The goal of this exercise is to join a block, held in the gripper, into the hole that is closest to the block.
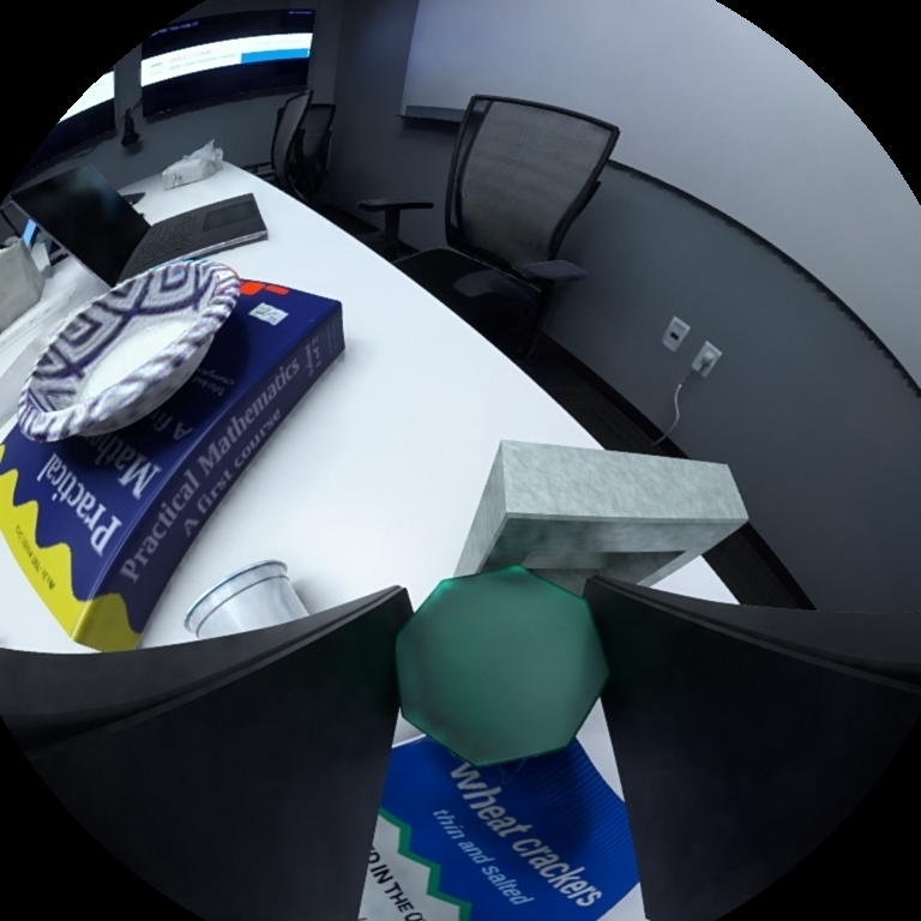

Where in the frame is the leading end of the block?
(485, 605)
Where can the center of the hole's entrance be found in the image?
(579, 583)
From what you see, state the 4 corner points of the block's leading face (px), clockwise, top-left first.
(434, 579), (526, 561), (520, 621), (457, 633)
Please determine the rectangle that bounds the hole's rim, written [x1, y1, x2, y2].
[487, 549, 688, 604]
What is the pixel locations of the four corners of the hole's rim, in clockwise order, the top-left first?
(531, 550), (688, 549), (607, 601), (487, 604)
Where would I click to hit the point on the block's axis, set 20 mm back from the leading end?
(501, 683)
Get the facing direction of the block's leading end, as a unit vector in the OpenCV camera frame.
[-0.15, -0.71, 0.69]
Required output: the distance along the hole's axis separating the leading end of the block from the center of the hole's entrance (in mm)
4
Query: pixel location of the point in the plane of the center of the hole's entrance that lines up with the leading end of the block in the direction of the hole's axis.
(485, 590)
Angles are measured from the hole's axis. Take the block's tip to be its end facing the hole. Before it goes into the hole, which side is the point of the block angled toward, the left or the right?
It's angled toward the left.
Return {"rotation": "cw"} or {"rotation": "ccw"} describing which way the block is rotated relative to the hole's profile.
{"rotation": "ccw"}
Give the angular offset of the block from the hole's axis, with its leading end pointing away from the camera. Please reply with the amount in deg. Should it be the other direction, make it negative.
5.6
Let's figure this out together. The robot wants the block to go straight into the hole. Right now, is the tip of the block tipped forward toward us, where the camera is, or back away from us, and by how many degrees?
Back away from us, 5.6 degrees.
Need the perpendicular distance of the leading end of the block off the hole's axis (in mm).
24
